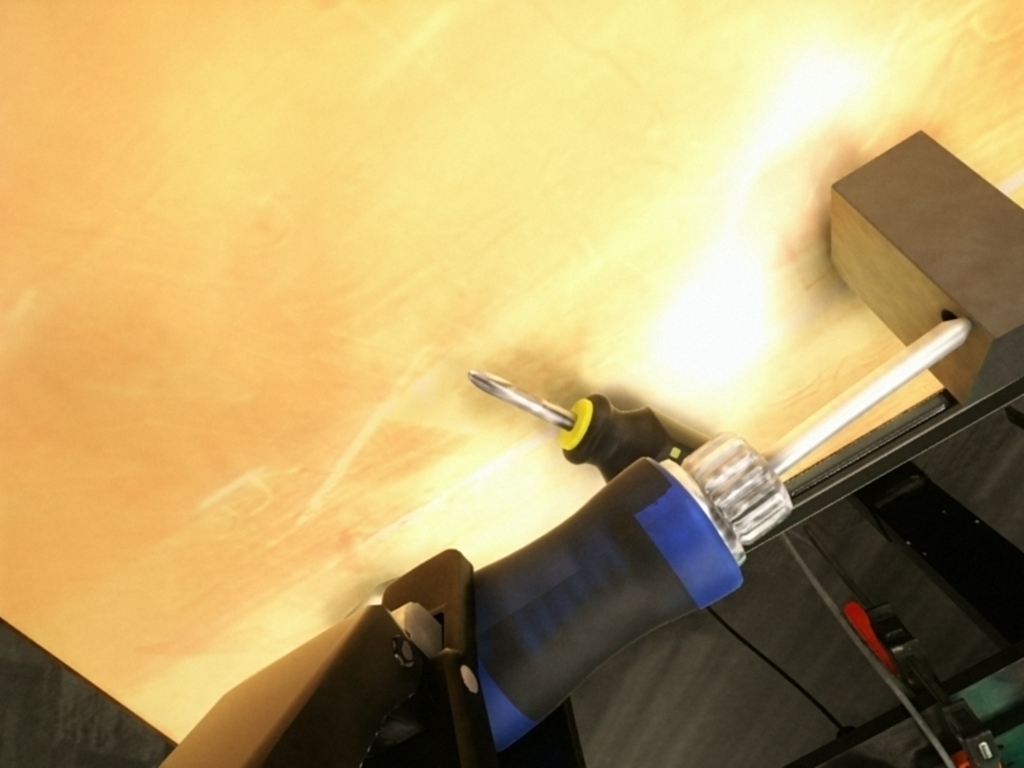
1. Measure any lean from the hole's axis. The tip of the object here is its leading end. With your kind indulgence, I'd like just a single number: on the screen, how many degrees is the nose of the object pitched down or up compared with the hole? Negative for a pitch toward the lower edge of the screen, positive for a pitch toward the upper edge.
+5.5°
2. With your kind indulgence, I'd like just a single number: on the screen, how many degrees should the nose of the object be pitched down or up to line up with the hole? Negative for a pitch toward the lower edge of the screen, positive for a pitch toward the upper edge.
-5.5°
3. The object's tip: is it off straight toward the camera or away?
Away, by 7.1°.
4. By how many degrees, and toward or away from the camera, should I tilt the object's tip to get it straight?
7.1 degrees, toward the camera.
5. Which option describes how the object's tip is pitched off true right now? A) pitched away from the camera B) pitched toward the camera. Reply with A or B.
A
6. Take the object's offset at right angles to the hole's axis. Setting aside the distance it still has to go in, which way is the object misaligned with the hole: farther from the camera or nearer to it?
Nearer
